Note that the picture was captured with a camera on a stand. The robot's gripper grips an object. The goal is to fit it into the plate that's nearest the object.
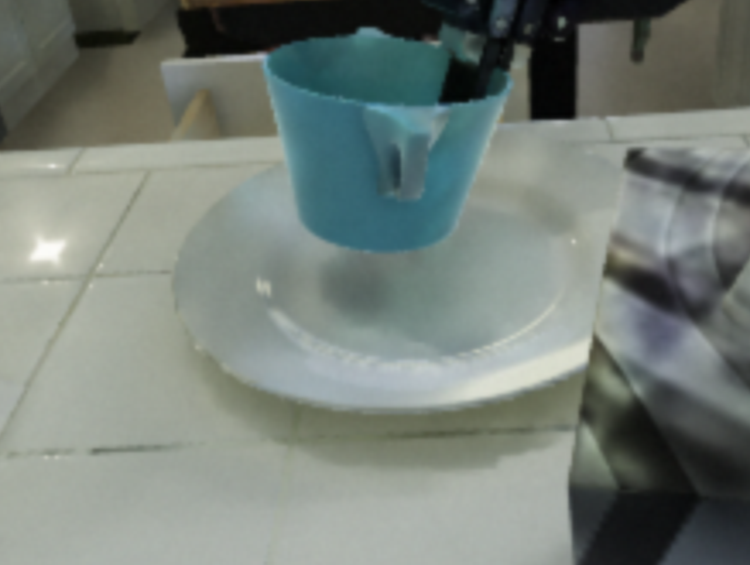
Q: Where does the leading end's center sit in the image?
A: x=377, y=218

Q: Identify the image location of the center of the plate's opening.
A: x=420, y=234

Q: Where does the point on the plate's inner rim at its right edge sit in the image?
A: x=649, y=210

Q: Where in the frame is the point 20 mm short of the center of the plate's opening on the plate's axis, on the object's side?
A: x=416, y=194

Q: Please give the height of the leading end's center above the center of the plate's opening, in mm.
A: 11.4 mm

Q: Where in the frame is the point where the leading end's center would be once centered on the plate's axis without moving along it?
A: x=418, y=212

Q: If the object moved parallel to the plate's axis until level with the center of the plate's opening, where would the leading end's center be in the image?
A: x=380, y=241

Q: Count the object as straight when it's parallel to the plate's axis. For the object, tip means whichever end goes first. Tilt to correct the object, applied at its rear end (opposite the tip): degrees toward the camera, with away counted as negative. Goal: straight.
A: 6°

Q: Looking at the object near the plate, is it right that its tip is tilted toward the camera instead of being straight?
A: Yes

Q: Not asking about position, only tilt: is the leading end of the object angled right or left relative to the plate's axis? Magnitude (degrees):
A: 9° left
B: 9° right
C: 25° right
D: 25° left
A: A

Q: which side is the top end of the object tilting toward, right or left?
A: right

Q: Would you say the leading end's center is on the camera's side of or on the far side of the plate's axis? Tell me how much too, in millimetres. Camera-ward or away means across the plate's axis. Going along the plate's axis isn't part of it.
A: Can't tell exactly from this view: somewhere between 4.0 mm to the camera's side and 8.0 mm to the far side. I'd look again from closer, or from another side.
